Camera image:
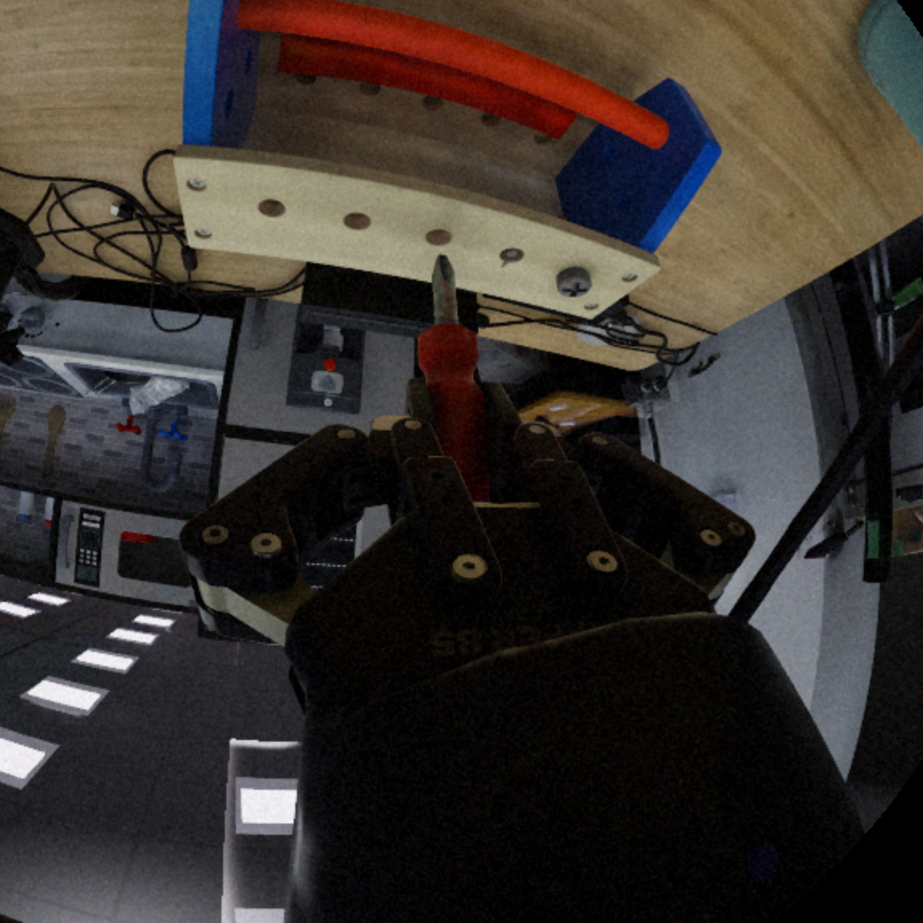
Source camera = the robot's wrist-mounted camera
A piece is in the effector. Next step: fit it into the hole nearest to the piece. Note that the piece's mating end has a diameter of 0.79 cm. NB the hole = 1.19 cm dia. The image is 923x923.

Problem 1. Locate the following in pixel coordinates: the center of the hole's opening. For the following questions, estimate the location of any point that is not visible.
[438, 237]
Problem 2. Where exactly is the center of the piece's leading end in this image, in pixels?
[441, 257]
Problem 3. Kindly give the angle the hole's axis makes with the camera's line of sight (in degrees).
52
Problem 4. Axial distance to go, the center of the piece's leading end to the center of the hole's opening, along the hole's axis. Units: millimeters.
9.0 mm
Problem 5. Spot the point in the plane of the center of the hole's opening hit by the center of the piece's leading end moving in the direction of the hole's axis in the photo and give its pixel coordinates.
[441, 242]
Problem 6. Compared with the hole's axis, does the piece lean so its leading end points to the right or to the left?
Left
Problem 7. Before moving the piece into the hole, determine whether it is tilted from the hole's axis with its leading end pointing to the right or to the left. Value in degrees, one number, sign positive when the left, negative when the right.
2
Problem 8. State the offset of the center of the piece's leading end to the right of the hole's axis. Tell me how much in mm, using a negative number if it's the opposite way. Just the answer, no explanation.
1.3
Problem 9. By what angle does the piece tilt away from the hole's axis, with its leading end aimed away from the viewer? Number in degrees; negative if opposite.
13
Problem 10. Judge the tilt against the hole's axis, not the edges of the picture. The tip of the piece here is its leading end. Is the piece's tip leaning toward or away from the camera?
It's leaning away from the camera.
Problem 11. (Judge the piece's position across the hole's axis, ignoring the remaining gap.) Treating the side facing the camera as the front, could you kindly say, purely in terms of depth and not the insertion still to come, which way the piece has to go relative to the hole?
Toward the front
